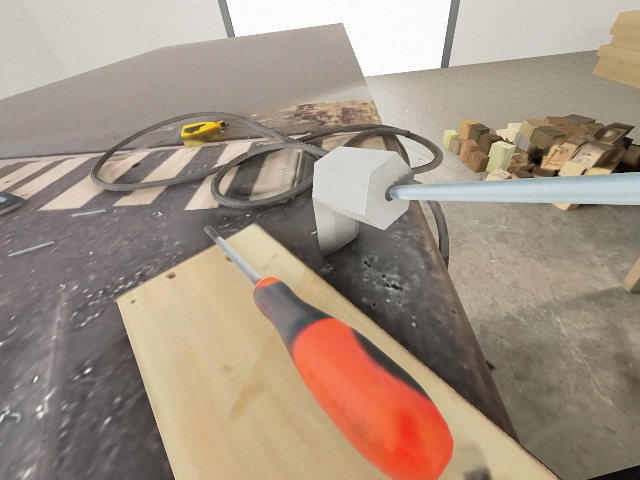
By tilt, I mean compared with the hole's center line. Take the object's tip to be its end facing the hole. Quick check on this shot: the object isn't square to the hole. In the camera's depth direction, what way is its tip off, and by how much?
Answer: Away from the camera, 13.5°
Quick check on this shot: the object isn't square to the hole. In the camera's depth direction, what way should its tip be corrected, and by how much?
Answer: Toward the camera, 13.5°
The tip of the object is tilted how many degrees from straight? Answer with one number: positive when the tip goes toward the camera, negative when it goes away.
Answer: -13.5°
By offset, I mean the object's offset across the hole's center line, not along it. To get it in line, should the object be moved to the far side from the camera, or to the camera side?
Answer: To the far side from the camera, 2.0 mm.
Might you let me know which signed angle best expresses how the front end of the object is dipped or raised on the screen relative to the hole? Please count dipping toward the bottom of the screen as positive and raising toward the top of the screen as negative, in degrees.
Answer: +10.1°
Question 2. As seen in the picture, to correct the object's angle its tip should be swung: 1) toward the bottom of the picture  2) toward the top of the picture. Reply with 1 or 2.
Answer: 2
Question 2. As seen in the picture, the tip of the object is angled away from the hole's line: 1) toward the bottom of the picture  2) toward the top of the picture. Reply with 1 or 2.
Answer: 1
